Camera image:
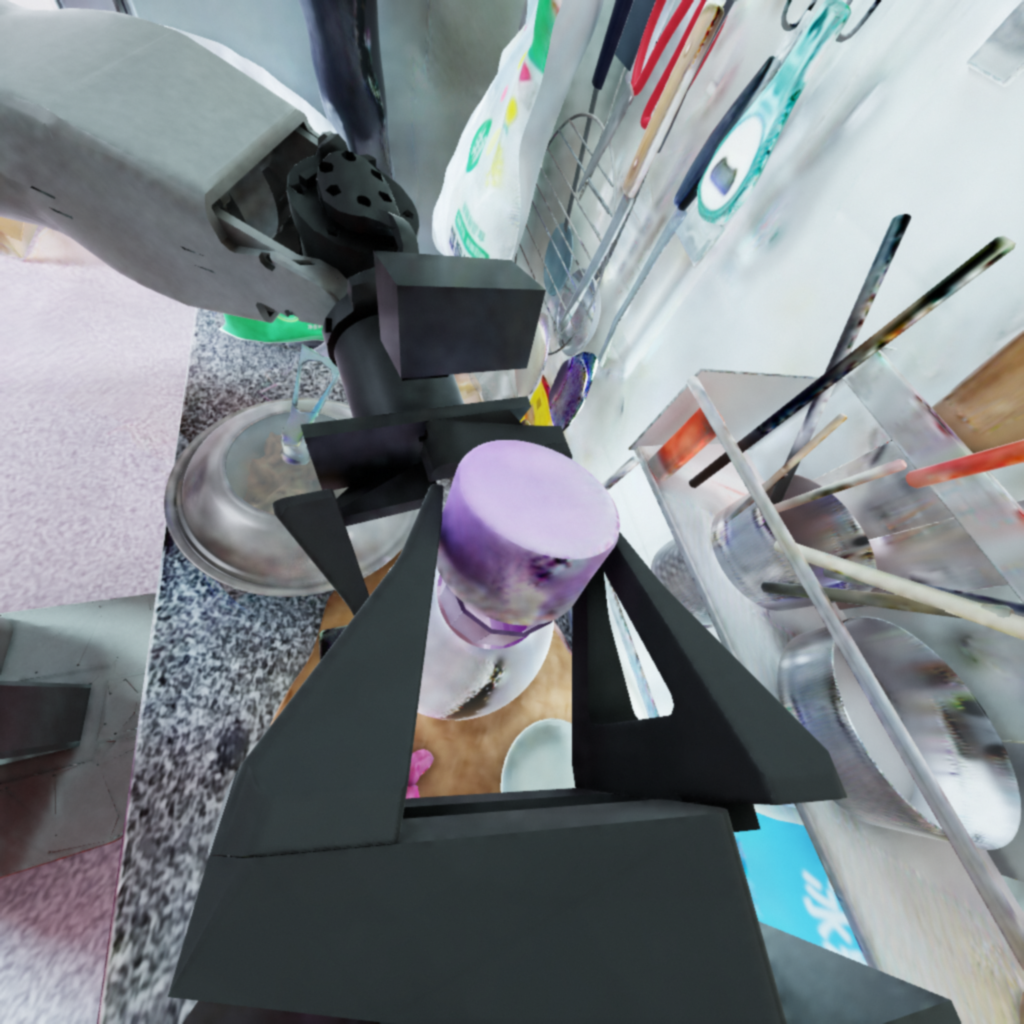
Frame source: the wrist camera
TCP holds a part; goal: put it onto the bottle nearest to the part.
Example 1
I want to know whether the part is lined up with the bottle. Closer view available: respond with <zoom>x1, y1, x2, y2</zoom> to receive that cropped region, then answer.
<zoom>340, 420, 620, 700</zoom>
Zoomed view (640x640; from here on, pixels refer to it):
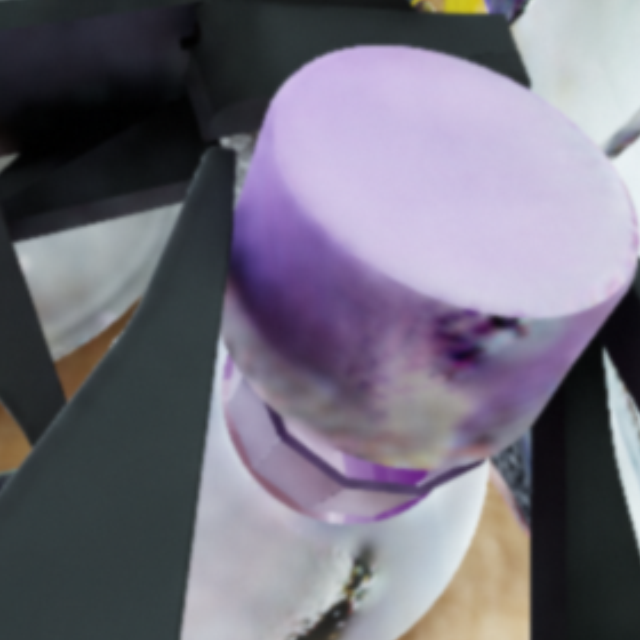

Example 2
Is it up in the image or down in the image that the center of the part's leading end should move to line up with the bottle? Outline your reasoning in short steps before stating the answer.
Leading end at (389,307), bottle at (391,348)
Gap along the axis ≈ 11.4 mm
Pushed straight on, it lands at (368,332)
Its miss has a component of 13.6 px up in the image
Scale that way ≈ 6.42 px/mm
Offset = 13.6 / 6.42 = 2.1 mm
Answer: Down

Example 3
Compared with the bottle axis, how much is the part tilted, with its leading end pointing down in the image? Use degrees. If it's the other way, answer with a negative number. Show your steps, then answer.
Leading end at (389,307)
20 mm back along its center line: (441,206)
If it were straight, that would be at (438,249)
The difference has a component of 48.0 px up in the image
At about 7.51 px/mm, that's 48.0 / 7.51 = 6.4 mm
Its back end leans asin(6.4 / 20) = 19° that way, so its leading end points down in the image
Answer: +19
